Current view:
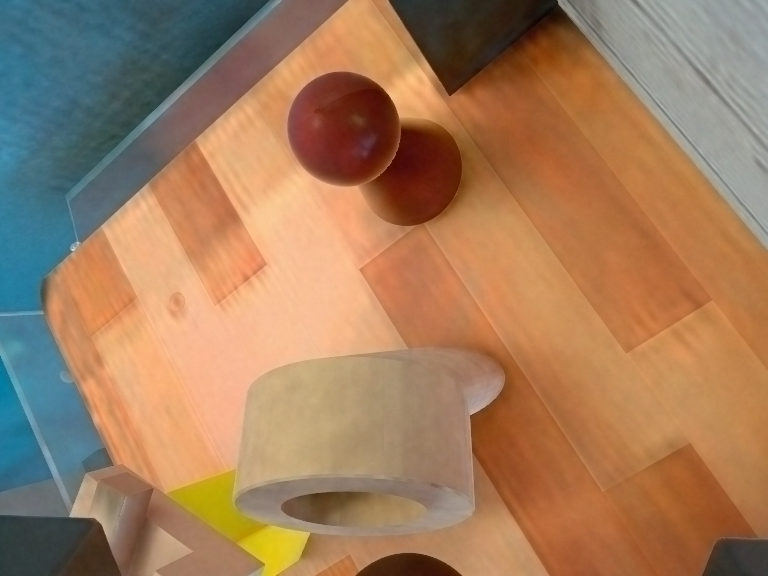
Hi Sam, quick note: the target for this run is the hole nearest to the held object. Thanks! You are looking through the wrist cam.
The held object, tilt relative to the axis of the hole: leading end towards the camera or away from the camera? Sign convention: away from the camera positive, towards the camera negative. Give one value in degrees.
1
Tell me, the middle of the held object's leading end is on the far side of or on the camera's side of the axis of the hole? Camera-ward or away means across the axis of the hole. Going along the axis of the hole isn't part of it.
camera's side
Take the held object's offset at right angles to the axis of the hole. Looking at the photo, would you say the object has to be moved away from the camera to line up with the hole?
Yes
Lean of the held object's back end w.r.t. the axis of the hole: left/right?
left
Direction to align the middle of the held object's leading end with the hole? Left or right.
left
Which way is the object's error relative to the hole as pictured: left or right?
Right
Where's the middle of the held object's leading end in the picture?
(415, 554)
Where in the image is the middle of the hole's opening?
(354, 511)
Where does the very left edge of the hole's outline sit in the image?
(281, 509)
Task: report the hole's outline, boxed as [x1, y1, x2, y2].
[280, 491, 426, 527]
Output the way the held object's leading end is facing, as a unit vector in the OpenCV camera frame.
[0.10, -0.84, 0.54]
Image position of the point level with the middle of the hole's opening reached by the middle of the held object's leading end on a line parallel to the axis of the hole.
(414, 507)
